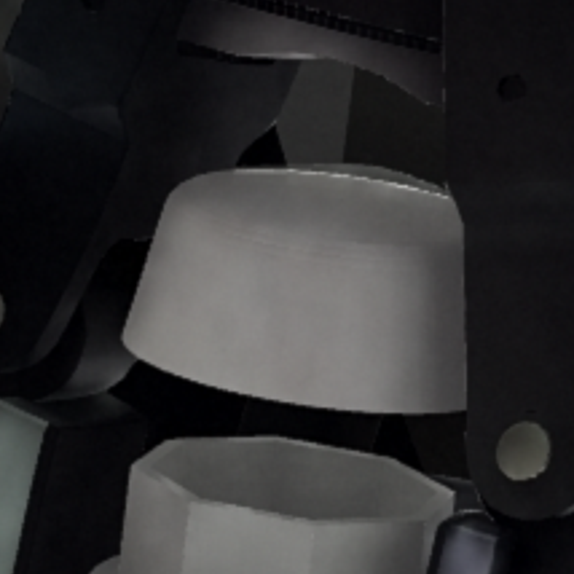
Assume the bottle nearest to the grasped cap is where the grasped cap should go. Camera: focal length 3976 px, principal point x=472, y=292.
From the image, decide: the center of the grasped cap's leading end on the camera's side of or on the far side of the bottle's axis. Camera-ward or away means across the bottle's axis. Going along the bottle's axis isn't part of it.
Far side
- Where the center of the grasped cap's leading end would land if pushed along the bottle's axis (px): x=300, y=472
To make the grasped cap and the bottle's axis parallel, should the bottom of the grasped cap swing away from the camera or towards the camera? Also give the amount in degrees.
0 degrees
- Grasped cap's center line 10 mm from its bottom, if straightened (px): x=328, y=248
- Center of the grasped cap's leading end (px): x=314, y=361
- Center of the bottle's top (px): x=295, y=479
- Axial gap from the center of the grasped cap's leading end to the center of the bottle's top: 10.0 mm
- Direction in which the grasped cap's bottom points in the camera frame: [-0.16, 0.97, 0.20]
